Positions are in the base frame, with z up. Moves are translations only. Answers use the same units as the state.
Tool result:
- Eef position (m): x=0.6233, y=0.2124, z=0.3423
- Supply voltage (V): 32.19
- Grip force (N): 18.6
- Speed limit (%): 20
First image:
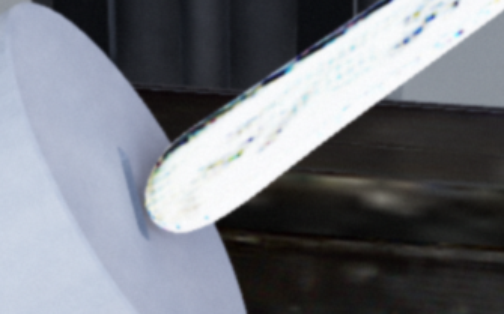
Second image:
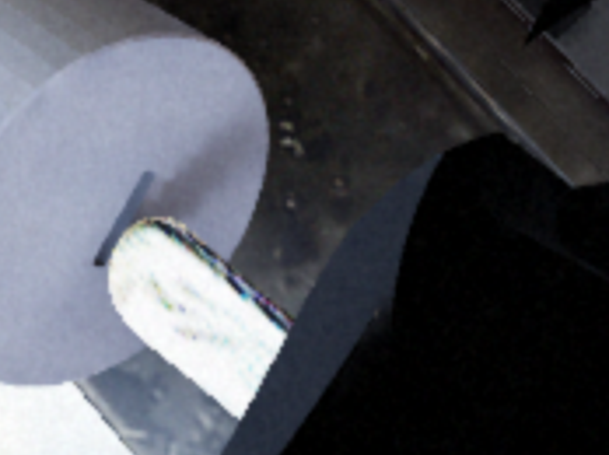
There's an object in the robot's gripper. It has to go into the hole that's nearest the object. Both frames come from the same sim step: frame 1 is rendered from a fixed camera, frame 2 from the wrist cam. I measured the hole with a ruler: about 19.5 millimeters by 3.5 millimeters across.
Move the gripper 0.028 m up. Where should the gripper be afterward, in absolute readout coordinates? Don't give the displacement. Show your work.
Now at x=0.6233, y=0.2124, z=0.3423
Move by x=0.0000, y=0.0000, z=0.0280
x: 0.6233 + 0.0000 = 0.6233
y: 0.2124 + 0.0000 = 0.2124
z: 0.3423 + 0.0280 = 0.3703
So: x=0.6233, y=0.2124, z=0.3703
